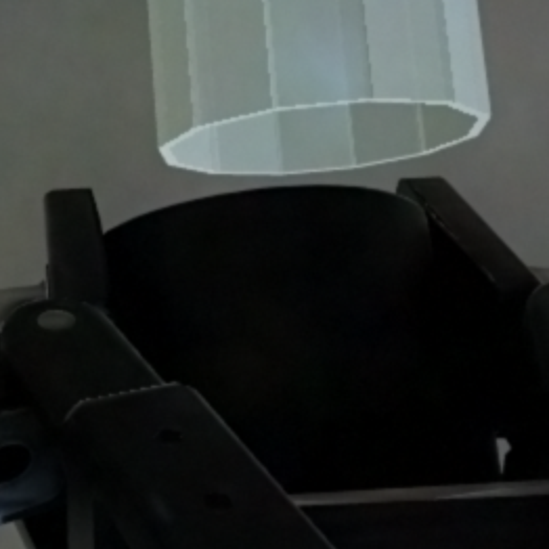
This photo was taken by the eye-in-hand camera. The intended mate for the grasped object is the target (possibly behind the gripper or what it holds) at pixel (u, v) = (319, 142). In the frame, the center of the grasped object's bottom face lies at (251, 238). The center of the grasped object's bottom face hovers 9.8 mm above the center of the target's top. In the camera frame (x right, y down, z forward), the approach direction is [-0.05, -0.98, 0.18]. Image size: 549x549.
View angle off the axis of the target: 78 degrees
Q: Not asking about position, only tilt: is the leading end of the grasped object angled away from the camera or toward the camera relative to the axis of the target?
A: Away
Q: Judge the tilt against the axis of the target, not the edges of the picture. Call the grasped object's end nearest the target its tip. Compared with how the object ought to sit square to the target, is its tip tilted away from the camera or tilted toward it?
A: Away from the camera
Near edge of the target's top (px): (322, 102)
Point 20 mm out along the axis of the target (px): (334, 298)
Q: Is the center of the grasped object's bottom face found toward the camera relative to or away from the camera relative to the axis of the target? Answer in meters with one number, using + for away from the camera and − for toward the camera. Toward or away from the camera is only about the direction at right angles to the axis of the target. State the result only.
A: 0.0138
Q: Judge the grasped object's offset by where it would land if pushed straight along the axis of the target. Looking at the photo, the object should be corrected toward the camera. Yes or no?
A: Yes
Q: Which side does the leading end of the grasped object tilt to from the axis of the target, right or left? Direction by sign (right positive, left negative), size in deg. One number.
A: -3
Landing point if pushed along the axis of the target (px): (246, 170)
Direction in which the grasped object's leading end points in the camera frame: [-0.08, -0.95, 0.32]
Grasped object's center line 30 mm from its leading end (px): (281, 457)
